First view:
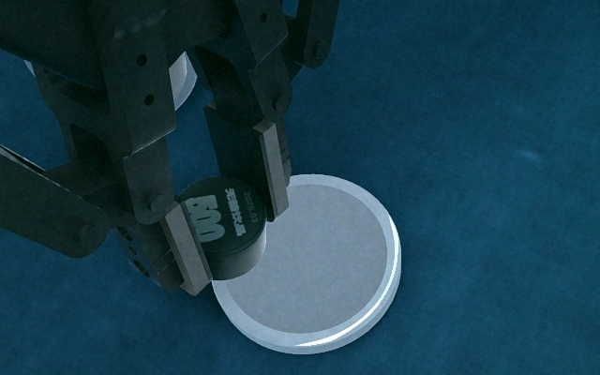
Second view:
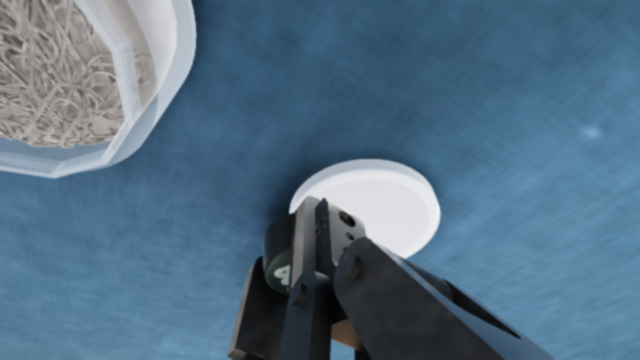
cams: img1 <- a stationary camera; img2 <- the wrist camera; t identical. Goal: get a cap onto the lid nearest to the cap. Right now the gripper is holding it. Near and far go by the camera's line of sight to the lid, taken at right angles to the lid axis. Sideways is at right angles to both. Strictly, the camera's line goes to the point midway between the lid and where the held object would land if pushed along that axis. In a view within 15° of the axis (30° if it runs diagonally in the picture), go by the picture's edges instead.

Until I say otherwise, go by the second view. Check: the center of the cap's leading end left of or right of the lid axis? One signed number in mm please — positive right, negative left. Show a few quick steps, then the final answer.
Leading end at (299, 238), lid at (363, 227)
Gap along the axis ≈ 5.9 mm
Pushed straight on, it lands at (299, 226)
Its miss has a component of 63.6 px left
Scale that way ≈ 2.51 px/mm
Offset = 63.6 / 2.51 = 25.3 mm
Answer: -25.3
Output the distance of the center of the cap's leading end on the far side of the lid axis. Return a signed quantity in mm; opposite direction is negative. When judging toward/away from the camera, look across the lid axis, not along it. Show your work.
The second view: leading end at (299, 238), lid at (363, 227)
The first view: leading end at (220, 240), lid at (303, 253)
Let g be the gap along the axis, d the offset away from the second view's camera, and s the offset to the right in the second view
s ≈ -25.3 mm
In the second view it looks 1.0 mm out along the axis: 0.78 g + 0.62 d + 0.08 s = 1.0
In the first view it looks 10.8 mm out along the axis: 0.47 g - 0.85 d - 0.23 s = 10.8
Solving: g = 5.9 mm, d = -2.6 mm
Answer: -2.6
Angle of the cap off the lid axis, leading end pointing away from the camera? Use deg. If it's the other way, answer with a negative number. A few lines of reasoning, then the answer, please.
If it were straight, the cap would be seen about 52° from end-on
It's seen about 48° from end-on
Its back end leans 52 - 48 = 4° toward the camera, so its leading end points away from the camera
Answer: 4
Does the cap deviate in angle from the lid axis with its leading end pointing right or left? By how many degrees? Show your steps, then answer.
Leading end at (299, 238)
10 mm back along its center line: (302, 259)
If it were straight, that would be at (298, 260)
The difference has a component of 5.1 px right
At about 2.77 px/mm, that's 5.1 / 2.77 = 1.8 mm
Its back end leans asin(1.8 / 10) = 10° that way, so its leading end points left
Answer: left, 10 deg
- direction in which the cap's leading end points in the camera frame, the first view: [-0.05, 0.58, 0.81]
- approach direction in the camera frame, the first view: [0.13, 0.53, 0.83]
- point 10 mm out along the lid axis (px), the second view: (366, 248)
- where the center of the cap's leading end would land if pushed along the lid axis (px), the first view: (225, 249)
